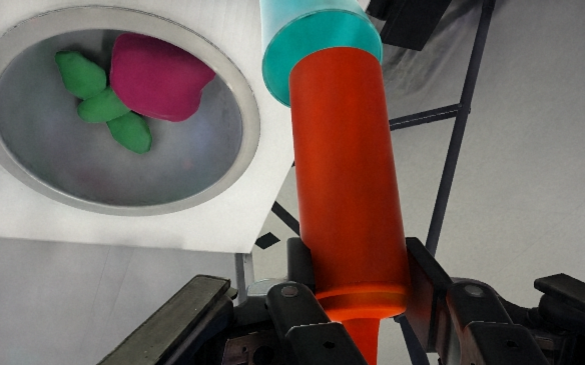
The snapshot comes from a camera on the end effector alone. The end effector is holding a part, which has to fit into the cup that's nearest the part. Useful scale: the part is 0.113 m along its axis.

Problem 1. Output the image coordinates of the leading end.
(334, 74)
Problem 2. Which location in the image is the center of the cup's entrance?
(322, 65)
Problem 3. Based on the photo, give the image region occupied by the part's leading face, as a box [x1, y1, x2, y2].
[288, 44, 381, 100]
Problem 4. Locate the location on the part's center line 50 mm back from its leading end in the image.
(346, 193)
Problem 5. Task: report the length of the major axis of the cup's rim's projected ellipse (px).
118 px
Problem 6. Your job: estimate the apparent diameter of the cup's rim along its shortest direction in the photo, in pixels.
94 px
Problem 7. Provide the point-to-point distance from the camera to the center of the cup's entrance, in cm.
20.0 cm
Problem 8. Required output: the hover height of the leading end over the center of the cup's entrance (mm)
6.7 mm
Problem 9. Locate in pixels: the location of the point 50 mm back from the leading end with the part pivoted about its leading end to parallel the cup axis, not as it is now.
(364, 169)
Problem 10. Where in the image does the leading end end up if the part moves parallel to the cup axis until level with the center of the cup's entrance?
(331, 64)
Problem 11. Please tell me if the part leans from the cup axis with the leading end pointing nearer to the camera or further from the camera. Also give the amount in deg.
nearer, 15°
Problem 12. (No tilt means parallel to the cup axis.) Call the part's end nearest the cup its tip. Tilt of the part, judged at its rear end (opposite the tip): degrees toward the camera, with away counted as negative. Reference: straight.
-15°
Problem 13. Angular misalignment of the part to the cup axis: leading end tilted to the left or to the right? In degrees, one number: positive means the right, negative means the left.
+9
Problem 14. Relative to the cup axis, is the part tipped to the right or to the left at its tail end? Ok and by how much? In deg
left, 9°
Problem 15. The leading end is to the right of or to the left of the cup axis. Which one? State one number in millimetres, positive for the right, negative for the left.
+3.3
